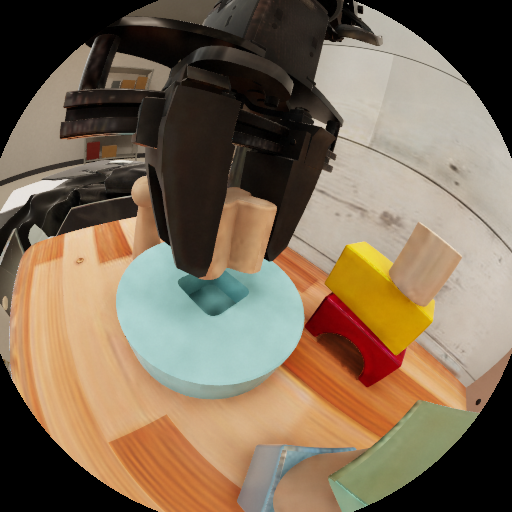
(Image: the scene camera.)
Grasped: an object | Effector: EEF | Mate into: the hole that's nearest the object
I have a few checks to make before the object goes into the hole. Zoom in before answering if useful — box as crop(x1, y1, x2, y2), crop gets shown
crop(120, 140, 330, 350)
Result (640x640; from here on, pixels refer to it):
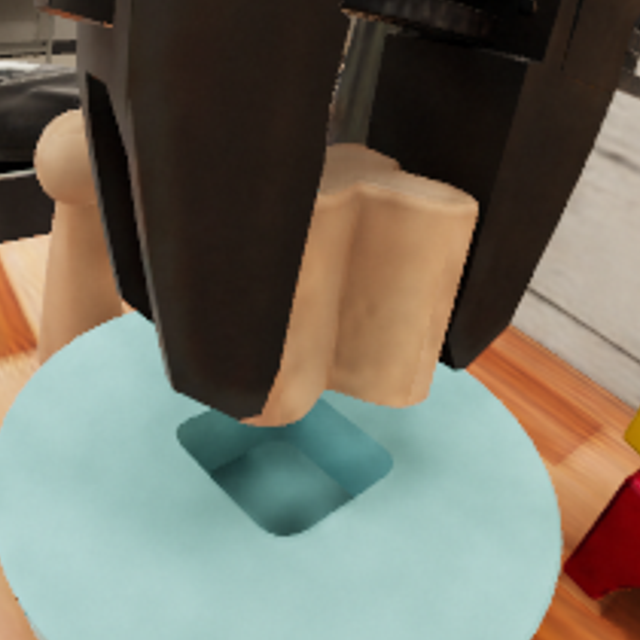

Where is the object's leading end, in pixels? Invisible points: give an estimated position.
[304, 355]

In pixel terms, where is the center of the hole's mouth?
[285, 447]

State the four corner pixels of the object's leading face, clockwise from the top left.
[188, 313], [353, 303], [440, 402], [234, 433]

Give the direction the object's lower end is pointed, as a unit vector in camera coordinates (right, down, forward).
[-0.21, 0.85, 0.49]

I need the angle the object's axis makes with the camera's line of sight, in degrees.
58.6

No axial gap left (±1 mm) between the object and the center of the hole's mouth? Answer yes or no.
no

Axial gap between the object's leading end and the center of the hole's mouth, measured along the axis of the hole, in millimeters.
19.8 mm

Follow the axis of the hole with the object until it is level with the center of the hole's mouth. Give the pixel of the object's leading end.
[285, 461]

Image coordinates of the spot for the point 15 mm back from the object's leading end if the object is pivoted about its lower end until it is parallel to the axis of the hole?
[326, 251]

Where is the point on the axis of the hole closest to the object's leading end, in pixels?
[305, 343]

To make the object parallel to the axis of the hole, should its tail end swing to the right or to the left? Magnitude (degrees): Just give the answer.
2.8° right

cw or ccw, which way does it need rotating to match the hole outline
ccw

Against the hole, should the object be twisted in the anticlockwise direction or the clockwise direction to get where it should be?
anticlockwise

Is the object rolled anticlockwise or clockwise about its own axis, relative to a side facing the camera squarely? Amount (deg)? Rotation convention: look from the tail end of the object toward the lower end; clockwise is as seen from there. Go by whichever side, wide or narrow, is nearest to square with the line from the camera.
24.5° anticlockwise

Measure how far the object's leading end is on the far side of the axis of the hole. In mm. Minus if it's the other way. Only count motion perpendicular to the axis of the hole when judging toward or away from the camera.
-2.8

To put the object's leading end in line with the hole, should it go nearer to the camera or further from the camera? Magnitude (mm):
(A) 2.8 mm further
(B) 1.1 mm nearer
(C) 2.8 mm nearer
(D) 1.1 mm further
A

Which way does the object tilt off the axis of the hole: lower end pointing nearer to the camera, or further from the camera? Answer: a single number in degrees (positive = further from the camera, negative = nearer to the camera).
-4.1

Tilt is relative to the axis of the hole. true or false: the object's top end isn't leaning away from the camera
false

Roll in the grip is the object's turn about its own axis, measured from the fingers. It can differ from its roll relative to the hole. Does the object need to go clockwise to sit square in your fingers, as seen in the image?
No
